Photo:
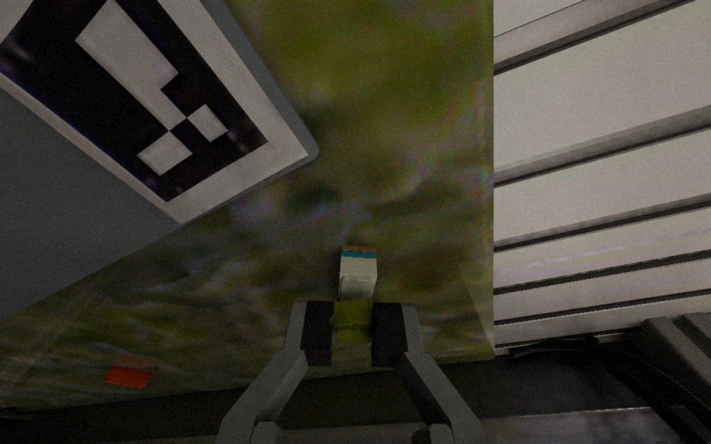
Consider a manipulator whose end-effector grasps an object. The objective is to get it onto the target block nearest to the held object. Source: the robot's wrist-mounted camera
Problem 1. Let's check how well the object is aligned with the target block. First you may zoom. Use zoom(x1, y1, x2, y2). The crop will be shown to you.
zoom(300, 260, 400, 360)
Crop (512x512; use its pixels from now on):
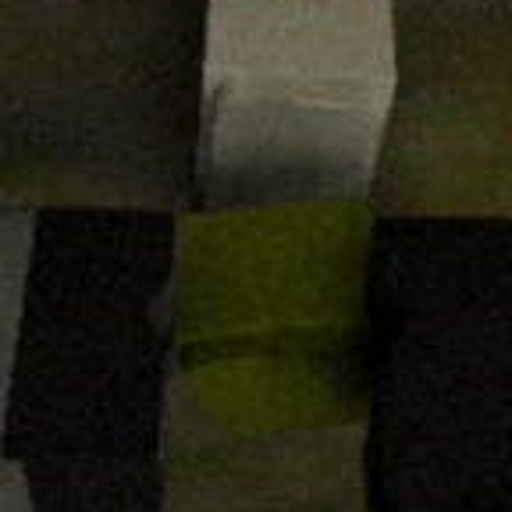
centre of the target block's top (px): (285, 177)
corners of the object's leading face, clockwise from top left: (165, 216), (362, 191), (399, 283), (221, 303)

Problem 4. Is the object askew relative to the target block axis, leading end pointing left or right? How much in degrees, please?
0 degrees
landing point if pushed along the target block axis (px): (288, 176)

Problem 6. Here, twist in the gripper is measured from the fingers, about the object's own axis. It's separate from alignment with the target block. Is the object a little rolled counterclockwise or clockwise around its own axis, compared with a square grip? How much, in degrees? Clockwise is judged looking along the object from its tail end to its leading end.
counterclockwise, 17 degrees
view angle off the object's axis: 63 degrees

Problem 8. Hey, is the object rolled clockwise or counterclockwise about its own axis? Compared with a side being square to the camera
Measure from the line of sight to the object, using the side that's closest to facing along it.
counterclockwise
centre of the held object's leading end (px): (287, 251)
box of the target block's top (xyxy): [199, 97, 383, 247]

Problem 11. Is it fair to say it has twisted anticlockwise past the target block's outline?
Yes

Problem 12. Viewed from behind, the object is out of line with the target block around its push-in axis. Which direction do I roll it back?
Clockwise
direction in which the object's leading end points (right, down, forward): [0.00, -0.69, 0.73]
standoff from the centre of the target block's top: 7.0 mm
